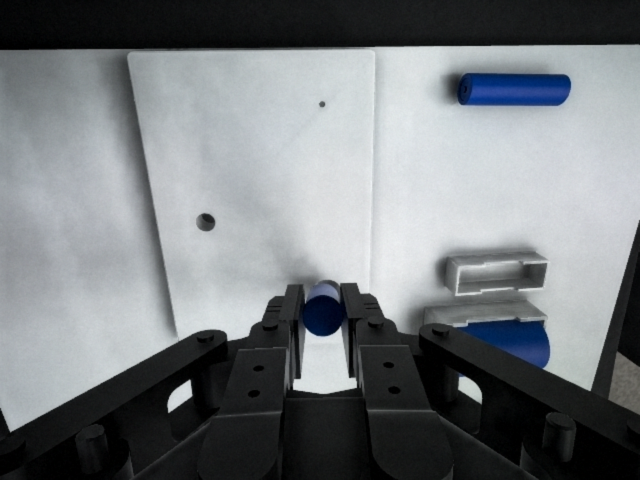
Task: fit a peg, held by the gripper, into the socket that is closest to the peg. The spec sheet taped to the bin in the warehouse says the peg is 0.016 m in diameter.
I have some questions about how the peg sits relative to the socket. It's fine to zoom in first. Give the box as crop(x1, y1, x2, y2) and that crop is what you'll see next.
crop(250, 270, 410, 430)
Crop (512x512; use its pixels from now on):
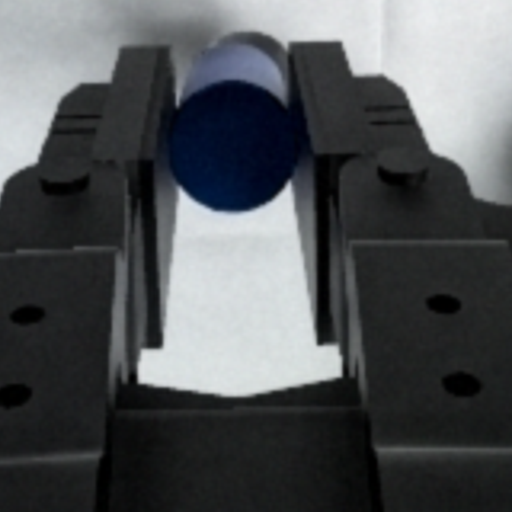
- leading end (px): (234, 92)
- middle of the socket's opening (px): (244, 76)
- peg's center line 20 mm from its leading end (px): (234, 111)
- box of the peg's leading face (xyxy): [185, 43, 284, 142]
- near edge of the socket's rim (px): (233, 33)
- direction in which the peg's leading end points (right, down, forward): [0.01, 0.03, 1.00]
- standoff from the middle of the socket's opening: 8 mm
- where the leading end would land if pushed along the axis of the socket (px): (229, 69)
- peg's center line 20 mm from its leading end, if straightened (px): (250, 159)
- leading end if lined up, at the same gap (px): (250, 100)
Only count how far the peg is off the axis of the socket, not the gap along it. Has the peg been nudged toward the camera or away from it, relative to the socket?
Toward it
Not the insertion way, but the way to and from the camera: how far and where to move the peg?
2 mm farther from the camera
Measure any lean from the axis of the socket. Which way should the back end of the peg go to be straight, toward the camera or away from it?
Away from the camera, by 22°.
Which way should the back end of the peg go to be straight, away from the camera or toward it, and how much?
Away from the camera, 22 degrees.
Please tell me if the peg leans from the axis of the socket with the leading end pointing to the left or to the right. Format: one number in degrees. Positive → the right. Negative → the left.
2
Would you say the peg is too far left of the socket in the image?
Yes
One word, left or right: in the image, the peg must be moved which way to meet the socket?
right
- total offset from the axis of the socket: 3 mm
